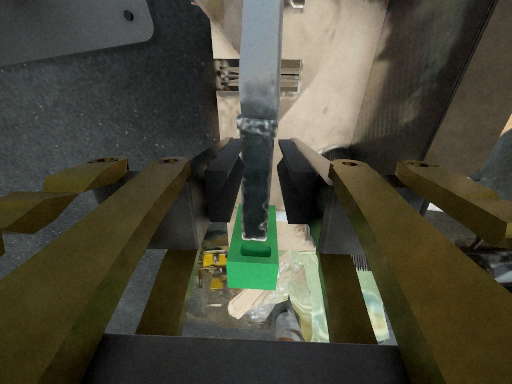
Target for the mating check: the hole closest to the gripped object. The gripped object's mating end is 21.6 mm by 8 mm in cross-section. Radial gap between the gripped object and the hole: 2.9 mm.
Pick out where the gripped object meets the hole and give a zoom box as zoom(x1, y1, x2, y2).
zoom(200, 120, 350, 270)
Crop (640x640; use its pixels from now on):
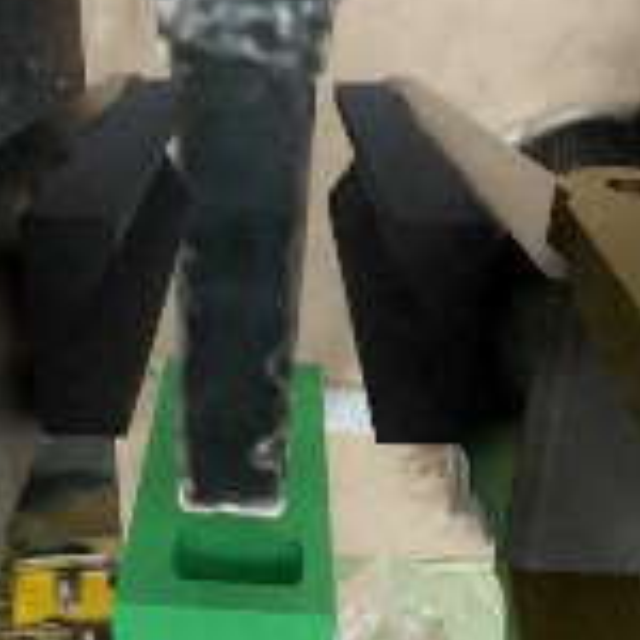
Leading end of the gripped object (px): (231, 506)
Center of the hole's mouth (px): (238, 557)
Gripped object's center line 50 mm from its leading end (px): (237, 298)
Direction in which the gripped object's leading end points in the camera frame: [-0.02, 0.85, 0.53]
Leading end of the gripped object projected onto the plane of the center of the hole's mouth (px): (230, 544)
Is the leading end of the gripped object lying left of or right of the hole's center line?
Left
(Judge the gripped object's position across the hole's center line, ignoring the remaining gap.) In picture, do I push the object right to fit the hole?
Yes
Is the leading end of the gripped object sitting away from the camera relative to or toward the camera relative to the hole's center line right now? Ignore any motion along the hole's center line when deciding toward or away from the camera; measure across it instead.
Away
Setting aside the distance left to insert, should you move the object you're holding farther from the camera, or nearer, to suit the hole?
Nearer
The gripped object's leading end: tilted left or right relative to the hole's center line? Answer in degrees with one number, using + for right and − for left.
0.6
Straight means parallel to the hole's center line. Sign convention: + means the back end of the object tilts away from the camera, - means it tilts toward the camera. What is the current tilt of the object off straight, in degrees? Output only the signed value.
-1.5
